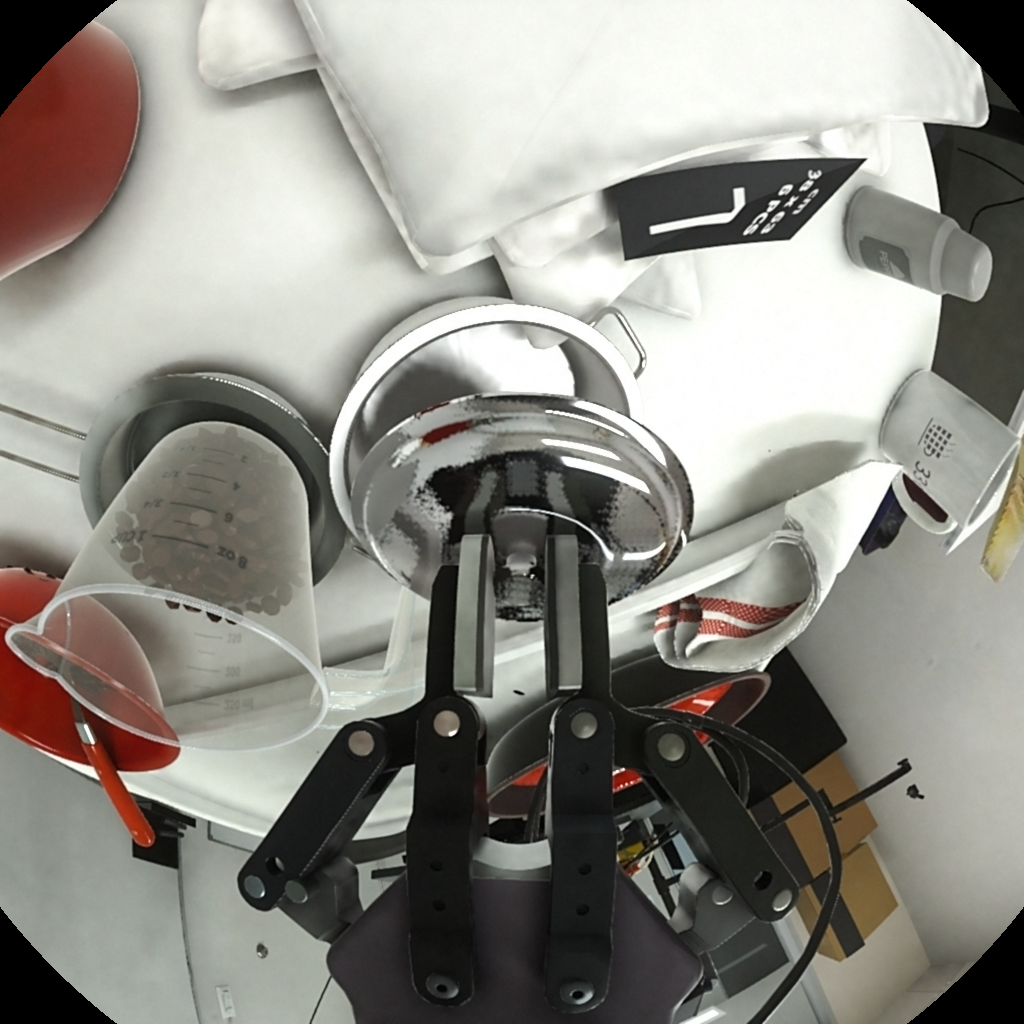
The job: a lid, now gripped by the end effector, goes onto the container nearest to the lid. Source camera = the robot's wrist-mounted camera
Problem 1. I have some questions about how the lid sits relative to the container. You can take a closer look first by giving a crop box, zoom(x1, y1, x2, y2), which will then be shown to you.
zoom(210, 170, 740, 700)
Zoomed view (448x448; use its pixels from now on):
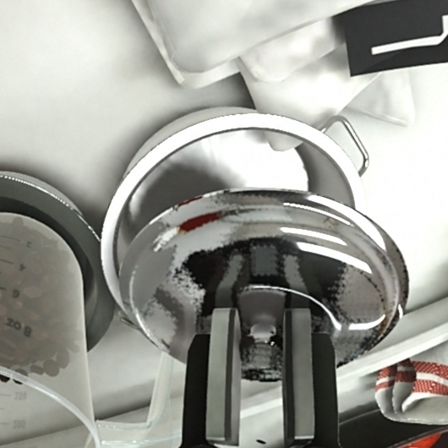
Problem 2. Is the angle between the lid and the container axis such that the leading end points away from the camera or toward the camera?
Toward
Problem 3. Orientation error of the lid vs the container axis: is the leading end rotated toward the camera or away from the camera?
Toward
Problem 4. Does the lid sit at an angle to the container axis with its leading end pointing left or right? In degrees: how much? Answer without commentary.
Right, 20°
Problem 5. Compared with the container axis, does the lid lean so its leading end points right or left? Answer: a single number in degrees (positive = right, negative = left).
+20
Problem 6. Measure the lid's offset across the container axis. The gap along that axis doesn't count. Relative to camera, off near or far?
Far
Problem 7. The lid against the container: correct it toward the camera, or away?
toward the camera
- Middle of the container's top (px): (243, 252)
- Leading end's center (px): (263, 308)
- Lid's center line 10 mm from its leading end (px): (263, 333)
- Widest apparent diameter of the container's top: 276 px
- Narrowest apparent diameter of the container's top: 224 px
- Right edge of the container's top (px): (366, 197)
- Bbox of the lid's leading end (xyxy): [119, 185, 408, 375]
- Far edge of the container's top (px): (279, 332)
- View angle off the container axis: 38°
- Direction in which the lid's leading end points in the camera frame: [0.03, -0.76, 0.65]
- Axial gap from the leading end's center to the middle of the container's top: 20.8 mm
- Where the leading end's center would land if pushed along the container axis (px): (246, 271)
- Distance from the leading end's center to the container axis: 9.1 mm
